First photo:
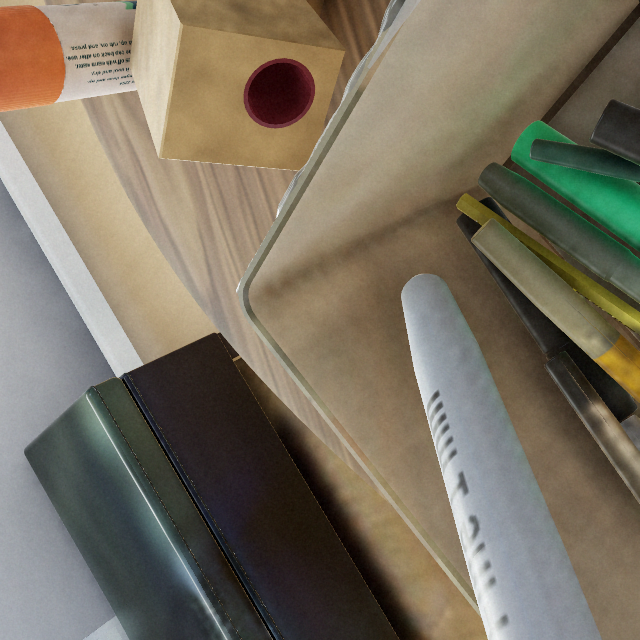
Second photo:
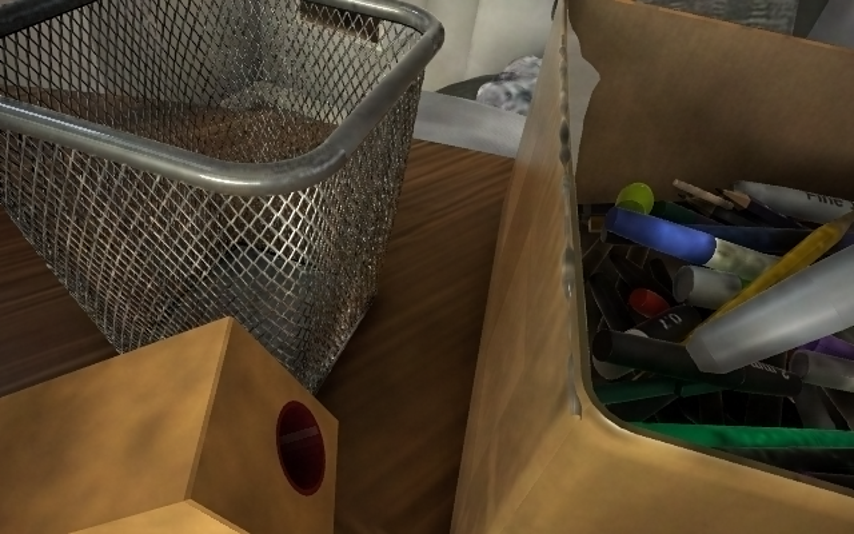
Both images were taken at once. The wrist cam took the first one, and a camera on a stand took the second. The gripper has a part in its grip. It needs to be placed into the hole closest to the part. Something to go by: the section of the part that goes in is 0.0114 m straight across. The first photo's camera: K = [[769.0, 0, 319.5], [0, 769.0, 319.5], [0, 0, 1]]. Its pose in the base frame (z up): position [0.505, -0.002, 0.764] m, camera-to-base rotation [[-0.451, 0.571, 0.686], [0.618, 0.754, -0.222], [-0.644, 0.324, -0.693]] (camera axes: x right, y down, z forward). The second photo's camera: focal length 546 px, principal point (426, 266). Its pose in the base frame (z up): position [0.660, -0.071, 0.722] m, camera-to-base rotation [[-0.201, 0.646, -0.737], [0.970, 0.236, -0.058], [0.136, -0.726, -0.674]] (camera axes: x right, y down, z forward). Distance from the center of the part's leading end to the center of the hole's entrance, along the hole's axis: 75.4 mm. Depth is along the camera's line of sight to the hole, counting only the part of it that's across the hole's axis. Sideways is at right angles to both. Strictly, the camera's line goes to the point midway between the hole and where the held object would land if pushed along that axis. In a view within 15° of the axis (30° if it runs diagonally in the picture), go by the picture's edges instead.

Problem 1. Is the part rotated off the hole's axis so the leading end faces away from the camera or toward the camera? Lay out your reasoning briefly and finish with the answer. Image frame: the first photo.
If it were straight, the part would be seen about 47° from end-on
It's seen about 36° from end-on
Its tail end leans 47 - 36 = 11° toward the camera, so its leading end points away from the camera
So: away
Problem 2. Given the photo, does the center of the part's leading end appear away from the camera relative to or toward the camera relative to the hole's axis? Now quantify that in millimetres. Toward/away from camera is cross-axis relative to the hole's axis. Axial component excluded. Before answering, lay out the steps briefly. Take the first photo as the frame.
The first photo: leading end at (421, 284), hole at (279, 94)
The second photo: leading end at (692, 359), hole at (302, 446)
Let g be the gap along the axis, d the offset away from the first photo's camera, and s the offset to the right in the first photo
s ≈ 4.2 mm
In the first photo it looks 42.1 mm out along the axis: 0.5 g + 0.87 d - 0.02 s = 42.1
In the second photo it looks 68.5 mm out along the axis: 0.88 g + 0.09 d + 0.48 s = 68.5
Solving: g = 75.0 mm, d = 5.4 mm
So: 5.4 mm away
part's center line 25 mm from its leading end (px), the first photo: (451, 372)
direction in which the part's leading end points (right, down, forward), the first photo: [-0.09, -0.60, 0.80]
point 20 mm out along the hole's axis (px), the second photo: (393, 420)
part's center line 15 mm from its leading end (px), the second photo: (777, 319)
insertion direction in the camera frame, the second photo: [-0.92, 0.32, 0.20]
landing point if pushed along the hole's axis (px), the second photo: (318, 464)
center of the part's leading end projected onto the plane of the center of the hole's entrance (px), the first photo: (303, 100)
